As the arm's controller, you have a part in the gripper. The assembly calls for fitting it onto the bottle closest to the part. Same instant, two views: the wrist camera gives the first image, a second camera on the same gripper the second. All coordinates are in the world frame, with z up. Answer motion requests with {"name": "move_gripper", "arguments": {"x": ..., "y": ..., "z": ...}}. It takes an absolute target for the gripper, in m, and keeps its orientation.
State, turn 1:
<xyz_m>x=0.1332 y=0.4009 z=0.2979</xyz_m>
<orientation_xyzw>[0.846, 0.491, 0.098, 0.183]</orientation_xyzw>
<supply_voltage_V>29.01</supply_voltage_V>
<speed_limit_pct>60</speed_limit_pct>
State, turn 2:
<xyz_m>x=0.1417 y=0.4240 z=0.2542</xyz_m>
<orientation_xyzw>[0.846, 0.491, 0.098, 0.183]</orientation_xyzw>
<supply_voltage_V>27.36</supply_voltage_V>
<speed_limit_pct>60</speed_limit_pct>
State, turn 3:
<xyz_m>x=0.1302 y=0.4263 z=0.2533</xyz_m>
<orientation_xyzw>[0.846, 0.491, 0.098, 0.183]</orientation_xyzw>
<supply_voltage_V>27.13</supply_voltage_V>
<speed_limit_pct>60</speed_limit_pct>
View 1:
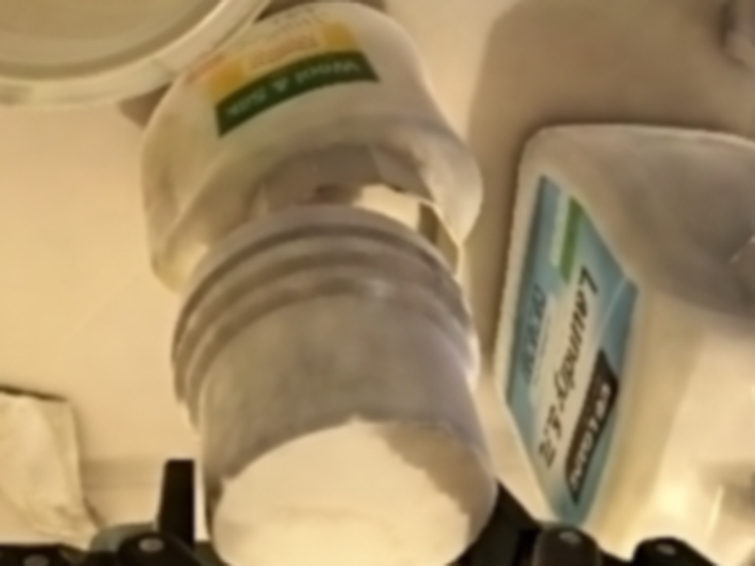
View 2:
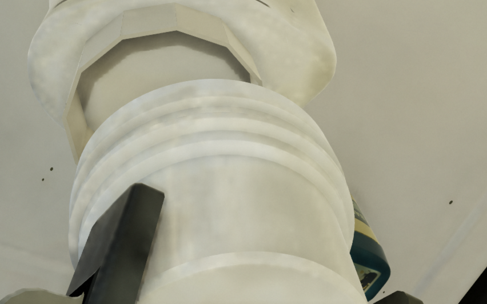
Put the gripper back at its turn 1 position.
{"name": "move_gripper", "arguments": {"x": 0.1332, "y": 0.4009, "z": 0.2979}}
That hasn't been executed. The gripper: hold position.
{"name": "move_gripper", "arguments": {"x": 0.1302, "y": 0.4263, "z": 0.2533}}
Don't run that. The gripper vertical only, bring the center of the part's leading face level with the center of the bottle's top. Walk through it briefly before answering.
Now at x=0.1302 y=0.4263 z=0.2533
Move by x=0.0000 y=0.0000 z=-0.0262
x: 0.1302 + 0.0000 = 0.1302
y: 0.4263 + 0.0000 = 0.4263
z: 0.2533 - 0.0262 = 0.2271
Answer: {"name": "move_gripper", "arguments": {"x": 0.1302, "y": 0.4263, "z": 0.2271}}
